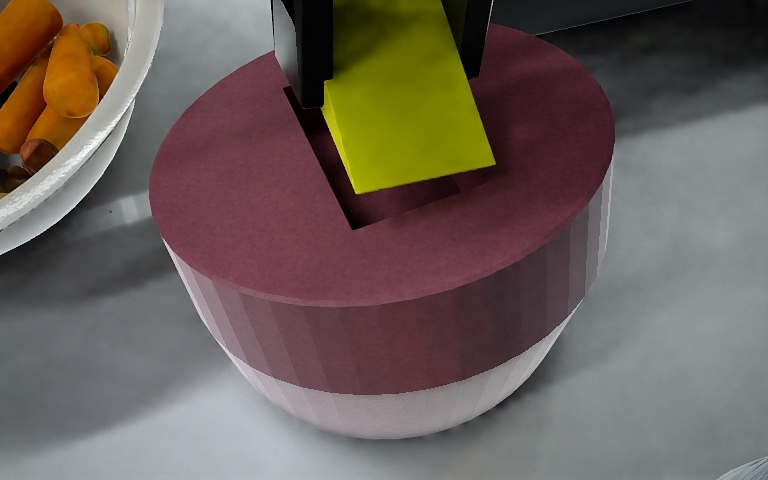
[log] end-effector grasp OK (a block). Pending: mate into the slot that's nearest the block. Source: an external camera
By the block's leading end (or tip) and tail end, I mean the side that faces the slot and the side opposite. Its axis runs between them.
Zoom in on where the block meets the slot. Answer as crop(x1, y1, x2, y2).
crop(240, 0, 650, 410)
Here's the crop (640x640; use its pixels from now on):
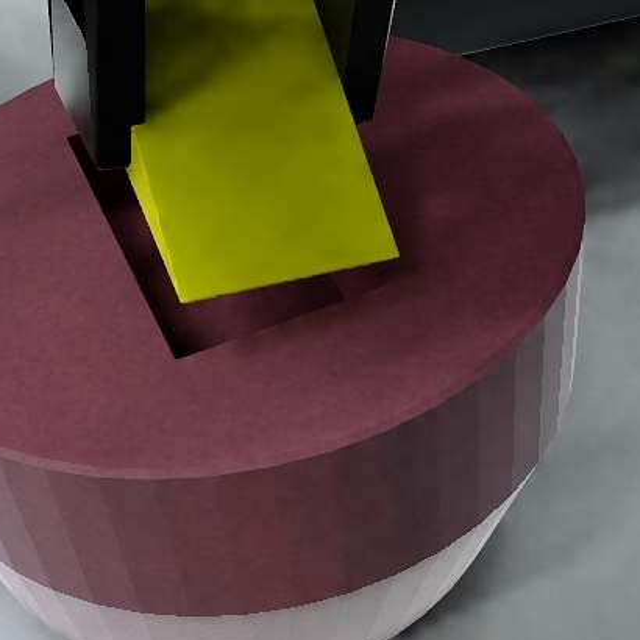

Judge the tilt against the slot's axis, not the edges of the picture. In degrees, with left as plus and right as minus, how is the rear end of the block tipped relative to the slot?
-10°

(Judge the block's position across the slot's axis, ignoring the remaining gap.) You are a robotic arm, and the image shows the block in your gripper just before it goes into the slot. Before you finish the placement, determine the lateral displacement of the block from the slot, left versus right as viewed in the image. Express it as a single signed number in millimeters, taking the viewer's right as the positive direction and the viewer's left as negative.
+3.1 mm

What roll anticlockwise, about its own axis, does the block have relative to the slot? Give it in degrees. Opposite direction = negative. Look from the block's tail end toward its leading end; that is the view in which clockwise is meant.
-2

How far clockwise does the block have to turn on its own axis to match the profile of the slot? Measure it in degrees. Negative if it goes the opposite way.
-2

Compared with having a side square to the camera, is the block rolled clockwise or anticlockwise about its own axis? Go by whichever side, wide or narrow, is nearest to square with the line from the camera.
anticlockwise

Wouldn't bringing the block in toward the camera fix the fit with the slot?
No

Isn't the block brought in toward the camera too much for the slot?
Yes

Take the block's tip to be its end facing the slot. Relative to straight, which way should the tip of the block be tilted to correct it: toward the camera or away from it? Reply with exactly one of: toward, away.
toward

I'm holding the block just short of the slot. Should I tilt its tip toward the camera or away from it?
Toward the camera.
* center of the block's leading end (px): (219, 133)
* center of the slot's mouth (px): (210, 202)
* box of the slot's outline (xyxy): [65, 83, 390, 360]
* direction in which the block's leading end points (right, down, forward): [-0.04, 0.64, 0.77]
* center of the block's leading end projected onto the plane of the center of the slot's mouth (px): (232, 206)
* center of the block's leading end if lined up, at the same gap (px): (196, 130)
